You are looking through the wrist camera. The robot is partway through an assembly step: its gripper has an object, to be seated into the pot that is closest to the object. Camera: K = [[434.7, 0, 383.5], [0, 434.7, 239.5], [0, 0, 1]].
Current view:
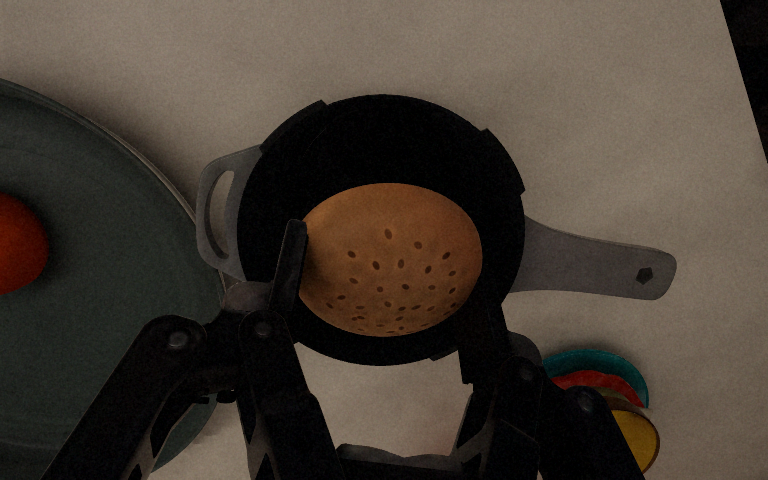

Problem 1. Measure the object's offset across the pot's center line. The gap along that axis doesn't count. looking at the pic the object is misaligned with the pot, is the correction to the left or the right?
to the left
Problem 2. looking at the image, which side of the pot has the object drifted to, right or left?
right
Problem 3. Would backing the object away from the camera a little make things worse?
No
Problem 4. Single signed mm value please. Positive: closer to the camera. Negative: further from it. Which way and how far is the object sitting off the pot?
0.9
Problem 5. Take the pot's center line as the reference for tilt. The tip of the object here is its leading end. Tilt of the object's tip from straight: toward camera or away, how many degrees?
Toward, 23°
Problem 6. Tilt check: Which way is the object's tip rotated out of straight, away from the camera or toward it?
The tip is rotated 23° toward the camera.
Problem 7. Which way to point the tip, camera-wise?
Away from the camera.
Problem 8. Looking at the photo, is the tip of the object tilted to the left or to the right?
To the right.
